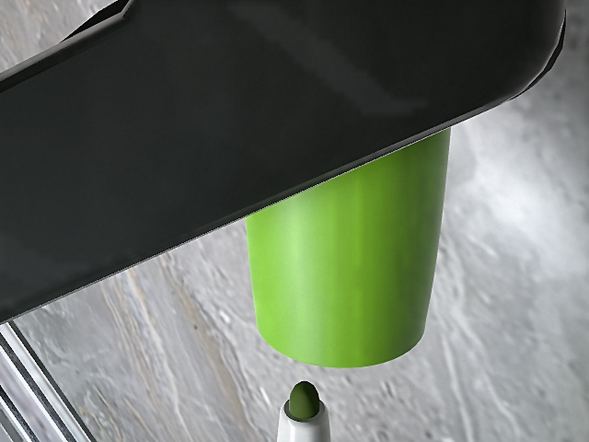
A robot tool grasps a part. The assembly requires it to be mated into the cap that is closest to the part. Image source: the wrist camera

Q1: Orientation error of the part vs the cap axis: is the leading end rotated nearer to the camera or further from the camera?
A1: nearer
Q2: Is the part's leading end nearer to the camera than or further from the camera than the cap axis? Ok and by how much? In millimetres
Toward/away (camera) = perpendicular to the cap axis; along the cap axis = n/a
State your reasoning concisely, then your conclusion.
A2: Leading end at (304, 383), cap at (340, 319)
Gap along the axis ≈ 11.4 mm
Pushed straight in, it lands at (304, 259)
Its miss has a component of 58.7 px further from the camera
Scale that way ≈ 6.94 px/mm
Offset = 58.7 / 6.94 = 8.5 mm
Answer: further, 8.5 mm
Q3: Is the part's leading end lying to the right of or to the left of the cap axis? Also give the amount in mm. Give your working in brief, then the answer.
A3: Leading end at (304, 383), cap at (340, 319)
Gap along the axis ≈ 11.4 mm
Pushed straight in, it lands at (304, 259)
Its miss has a component of 36.2 px to the left
Scale that way ≈ 14.2 px/mm
Offset = 36.2 / 14.2 = 2.5 mm
Answer: left, 2.5 mm
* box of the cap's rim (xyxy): [266, 283, 414, 362]
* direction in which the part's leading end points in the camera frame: [0.00, -0.90, -0.44]
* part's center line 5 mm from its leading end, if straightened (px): (304, 431)
